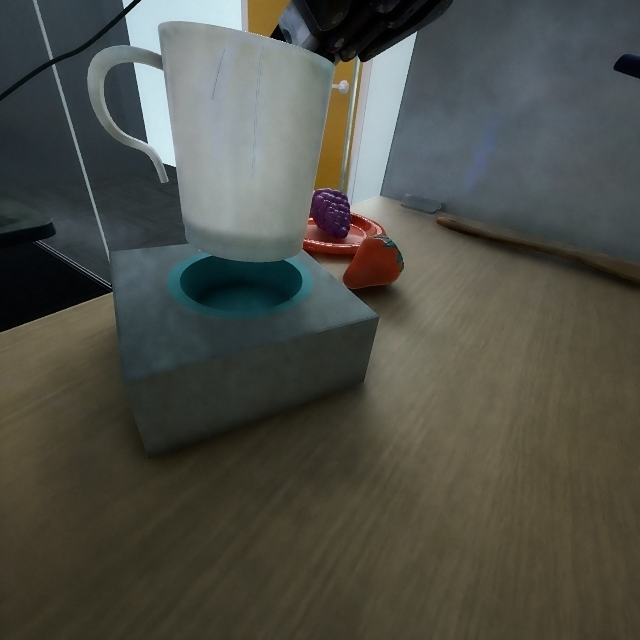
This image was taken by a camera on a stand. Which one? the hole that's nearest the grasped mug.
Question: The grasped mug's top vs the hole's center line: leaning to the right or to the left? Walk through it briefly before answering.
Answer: Lower end at [246, 239]
50 mm back along its center line: [250, 138]
If it were straight, that would be at [243, 138]
The difference has a component of 7.7 px to the right
At about 2.15 px/mm, that's 7.7 / 2.15 = 3.6 mm
Its top leans asin(3.6 / 50) = 4° that way, so its lower end points to the left
Answer: Right
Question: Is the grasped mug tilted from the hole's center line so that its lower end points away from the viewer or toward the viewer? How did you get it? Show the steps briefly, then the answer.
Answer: If it were straight, the grasped mug would be seen about 68° from end-on
It's seen about 71° from end-on
Its top leans 71 - 68 = 3° away from the viewer, so its lower end points toward the viewer
Answer: Toward
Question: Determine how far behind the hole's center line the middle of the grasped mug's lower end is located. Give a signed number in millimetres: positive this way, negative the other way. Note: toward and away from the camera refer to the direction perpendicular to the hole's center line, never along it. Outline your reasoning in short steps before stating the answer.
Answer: Lower end at [246, 239], hole at [243, 277]
Gap along the axis ≈ 19.0 mm
Pushed straight in, it lands at [247, 270]
Its miss has a component of 6.9 px away from the viewer
Scale that way ≈ 0.8 px/mm
Offset = 6.9 / 0.8 = 8.6 mm
Answer: +8.6
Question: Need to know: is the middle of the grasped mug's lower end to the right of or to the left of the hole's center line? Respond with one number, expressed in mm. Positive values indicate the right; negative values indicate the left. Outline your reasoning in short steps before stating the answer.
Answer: Lower end at [246, 239], hole at [243, 277]
Gap along the axis ≈ 19.0 mm
Pushed straight in, it lands at [247, 270]
Its miss has a component of 4.1 px to the right
Scale that way ≈ 1.77 px/mm
Offset = 4.1 / 1.77 = 2.3 mm
Answer: +2.3
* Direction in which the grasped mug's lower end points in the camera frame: [-0.16, 0.85, 0.51]
